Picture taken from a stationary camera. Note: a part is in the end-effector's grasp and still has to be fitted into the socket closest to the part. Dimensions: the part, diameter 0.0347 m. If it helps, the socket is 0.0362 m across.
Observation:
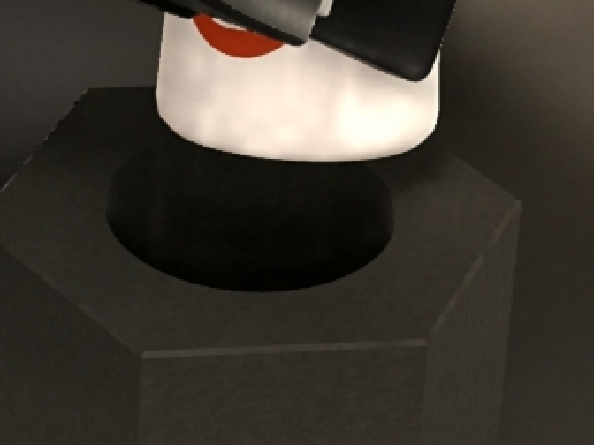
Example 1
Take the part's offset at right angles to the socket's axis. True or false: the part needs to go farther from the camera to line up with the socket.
False
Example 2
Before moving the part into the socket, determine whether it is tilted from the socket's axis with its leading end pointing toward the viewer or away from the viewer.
toward
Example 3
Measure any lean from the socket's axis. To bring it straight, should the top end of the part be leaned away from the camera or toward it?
Lean it 18 degrees toward the camera.
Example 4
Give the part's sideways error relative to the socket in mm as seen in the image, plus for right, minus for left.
+5.0 mm
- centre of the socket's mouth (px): (250, 208)
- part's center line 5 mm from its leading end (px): (297, 93)
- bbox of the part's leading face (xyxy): [161, 99, 429, 167]
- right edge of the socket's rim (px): (396, 217)
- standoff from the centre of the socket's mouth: 9.7 mm
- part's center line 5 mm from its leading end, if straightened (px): (297, 98)
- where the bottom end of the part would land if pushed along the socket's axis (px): (291, 198)
